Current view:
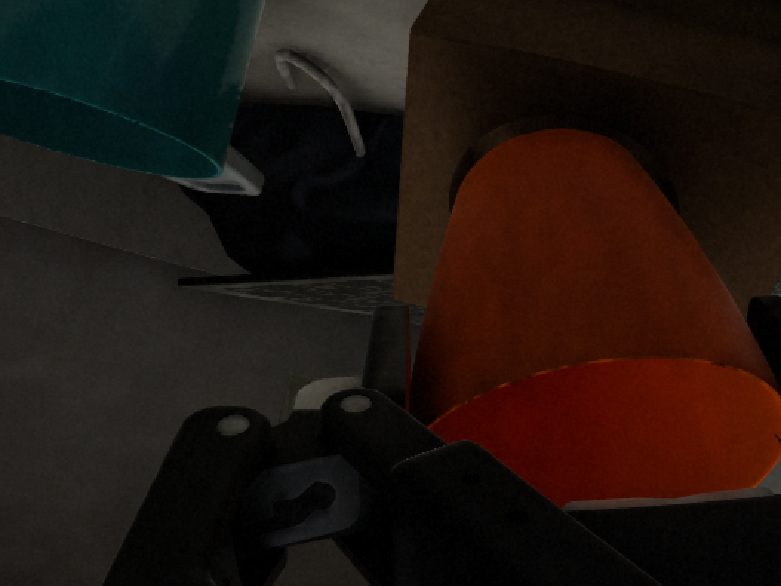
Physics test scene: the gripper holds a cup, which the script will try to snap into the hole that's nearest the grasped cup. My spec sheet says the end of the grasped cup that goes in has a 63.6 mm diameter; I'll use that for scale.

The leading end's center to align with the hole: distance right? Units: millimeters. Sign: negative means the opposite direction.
3.4
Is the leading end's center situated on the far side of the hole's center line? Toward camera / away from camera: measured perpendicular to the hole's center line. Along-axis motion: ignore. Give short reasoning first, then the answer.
Leading end at (552, 205), hole at (562, 216)
Gap along the axis ≈ 7.0 mm
Pushed straight in, it lands at (555, 189)
Its miss has a component of 25.0 px towards the camera
Scale that way ≈ 2.9 px/mm
Offset = 25.0 / 2.9 = 8.6 mm
Answer: no
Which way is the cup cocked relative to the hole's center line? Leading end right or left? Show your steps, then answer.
Leading end at (552, 205)
50 mm back along its center line: (579, 358)
If it were straight, that would be at (519, 347)
The difference has a component of 61.7 px right
At about 4.61 px/mm, that's 61.7 / 4.61 = 13.4 mm
Its tail end leans asin(13.4 / 50) = 16° that way, so its leading end points left
Answer: left
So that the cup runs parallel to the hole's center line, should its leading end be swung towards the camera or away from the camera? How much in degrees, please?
away, 2 degrees
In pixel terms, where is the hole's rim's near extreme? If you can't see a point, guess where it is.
(583, 118)
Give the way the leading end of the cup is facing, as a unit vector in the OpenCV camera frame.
[0.00, -0.68, 0.73]
